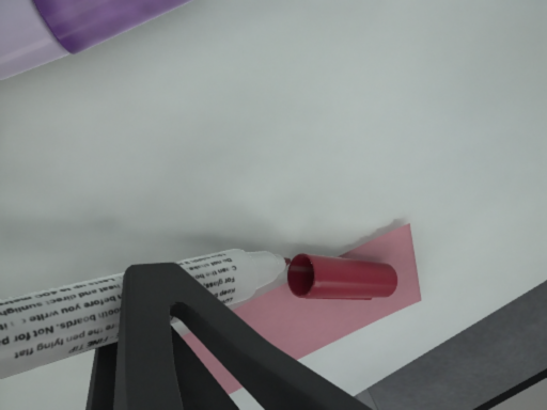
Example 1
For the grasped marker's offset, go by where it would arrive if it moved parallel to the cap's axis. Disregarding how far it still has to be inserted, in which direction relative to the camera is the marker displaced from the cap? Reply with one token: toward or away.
away
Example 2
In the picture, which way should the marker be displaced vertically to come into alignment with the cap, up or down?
Down
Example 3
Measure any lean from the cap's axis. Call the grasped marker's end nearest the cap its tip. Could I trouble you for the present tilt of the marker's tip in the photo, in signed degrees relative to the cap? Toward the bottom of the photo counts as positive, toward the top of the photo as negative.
-13°
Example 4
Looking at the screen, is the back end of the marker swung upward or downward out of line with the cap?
downward
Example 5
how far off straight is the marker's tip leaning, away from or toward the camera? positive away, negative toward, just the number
+11°
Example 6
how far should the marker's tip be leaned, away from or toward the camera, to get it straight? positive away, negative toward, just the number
-11°
